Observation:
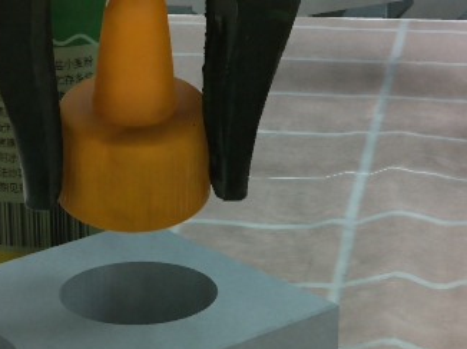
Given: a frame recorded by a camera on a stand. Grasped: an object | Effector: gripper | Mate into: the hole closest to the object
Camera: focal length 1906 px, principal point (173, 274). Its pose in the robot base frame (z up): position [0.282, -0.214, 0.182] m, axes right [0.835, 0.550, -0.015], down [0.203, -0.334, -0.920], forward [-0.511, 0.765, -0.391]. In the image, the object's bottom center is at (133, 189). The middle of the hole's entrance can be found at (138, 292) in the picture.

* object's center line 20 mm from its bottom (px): (133, 104)
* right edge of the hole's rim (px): (217, 290)
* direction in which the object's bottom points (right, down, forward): [-0.01, 0.80, 0.59]
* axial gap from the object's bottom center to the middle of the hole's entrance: 22 mm
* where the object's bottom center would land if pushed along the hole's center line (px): (135, 291)

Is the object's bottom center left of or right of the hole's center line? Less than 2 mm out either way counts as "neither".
neither

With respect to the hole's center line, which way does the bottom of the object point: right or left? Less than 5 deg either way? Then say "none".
none

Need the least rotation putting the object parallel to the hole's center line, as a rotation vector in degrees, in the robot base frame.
[-10, -9, 0]

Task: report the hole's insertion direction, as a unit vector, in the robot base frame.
[0.00, 0.00, -1.00]

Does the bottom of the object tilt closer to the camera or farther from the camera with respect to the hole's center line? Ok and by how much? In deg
13 deg farther

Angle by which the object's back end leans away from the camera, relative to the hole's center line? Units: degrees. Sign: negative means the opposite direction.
-13

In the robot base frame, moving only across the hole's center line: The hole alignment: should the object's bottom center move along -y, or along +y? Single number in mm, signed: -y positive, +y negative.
0

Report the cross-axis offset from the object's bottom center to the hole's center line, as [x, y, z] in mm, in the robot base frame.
[0.8, -0.1, 0.0]
